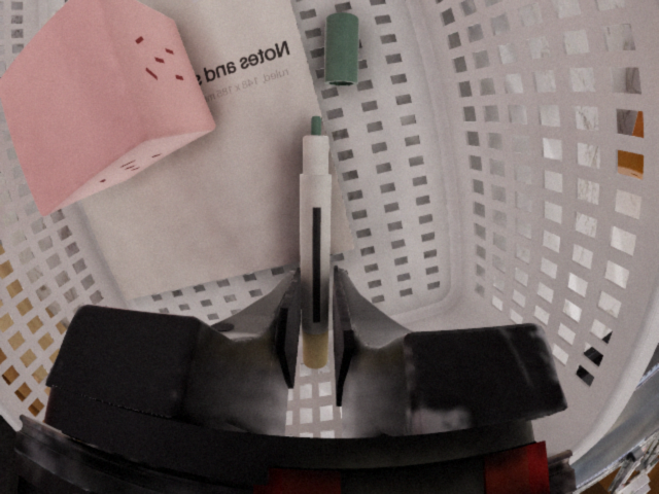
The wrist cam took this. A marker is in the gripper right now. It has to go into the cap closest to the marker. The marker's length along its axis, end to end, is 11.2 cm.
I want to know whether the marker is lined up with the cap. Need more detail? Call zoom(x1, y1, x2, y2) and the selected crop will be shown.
zoom(200, 70, 380, 250)
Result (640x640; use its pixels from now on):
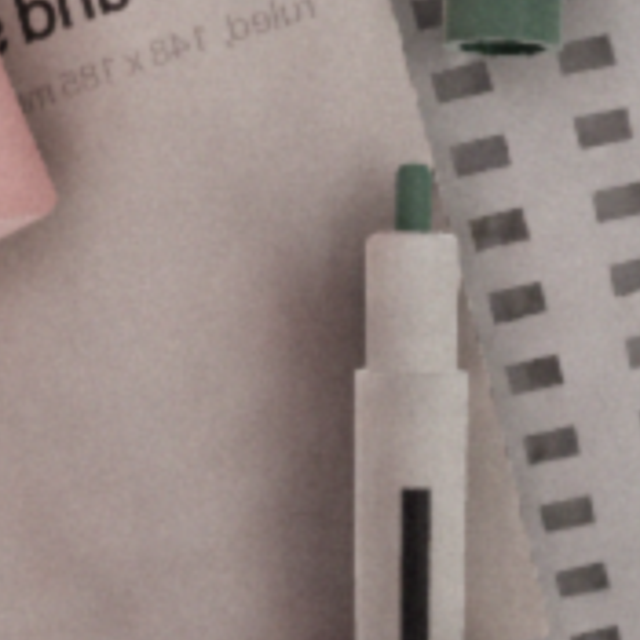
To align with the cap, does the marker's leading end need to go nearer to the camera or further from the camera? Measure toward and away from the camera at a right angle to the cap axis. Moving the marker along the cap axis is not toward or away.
further
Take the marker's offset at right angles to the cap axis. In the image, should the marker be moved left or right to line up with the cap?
Right
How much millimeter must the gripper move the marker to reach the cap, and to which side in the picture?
9.6 mm to the right
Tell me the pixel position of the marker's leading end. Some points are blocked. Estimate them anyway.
(413, 161)
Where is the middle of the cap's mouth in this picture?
(502, 47)
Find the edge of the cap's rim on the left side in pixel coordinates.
(457, 46)
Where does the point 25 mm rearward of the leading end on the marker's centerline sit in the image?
(411, 388)
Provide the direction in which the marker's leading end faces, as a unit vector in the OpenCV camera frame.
[0.02, -0.95, -0.31]
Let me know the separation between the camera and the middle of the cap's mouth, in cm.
13.4 cm
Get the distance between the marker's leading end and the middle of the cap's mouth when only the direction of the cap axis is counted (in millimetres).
14.2 mm
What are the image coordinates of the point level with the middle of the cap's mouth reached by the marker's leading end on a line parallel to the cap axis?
(415, 34)
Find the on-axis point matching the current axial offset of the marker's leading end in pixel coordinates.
(500, 167)
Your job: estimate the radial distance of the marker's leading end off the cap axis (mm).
12.9 mm
